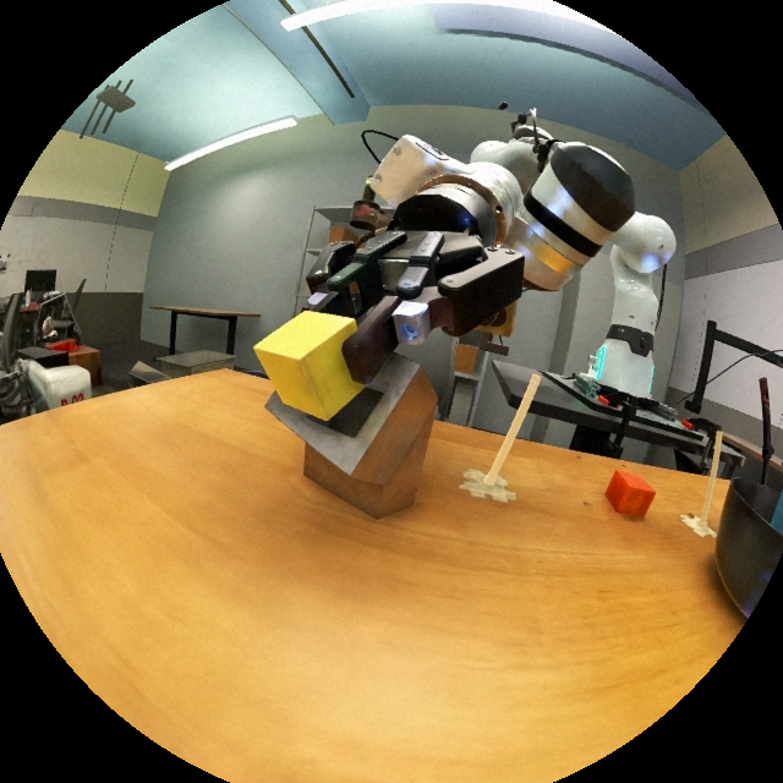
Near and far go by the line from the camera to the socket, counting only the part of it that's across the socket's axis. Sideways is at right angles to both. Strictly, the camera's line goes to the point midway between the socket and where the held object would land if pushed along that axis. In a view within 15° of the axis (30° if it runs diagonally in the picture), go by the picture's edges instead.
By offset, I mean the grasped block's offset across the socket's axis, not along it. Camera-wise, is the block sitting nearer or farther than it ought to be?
farther
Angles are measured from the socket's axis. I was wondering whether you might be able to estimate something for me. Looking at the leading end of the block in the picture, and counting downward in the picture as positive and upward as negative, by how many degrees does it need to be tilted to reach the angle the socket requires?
-22.4°
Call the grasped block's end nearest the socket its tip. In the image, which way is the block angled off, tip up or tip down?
Tip down
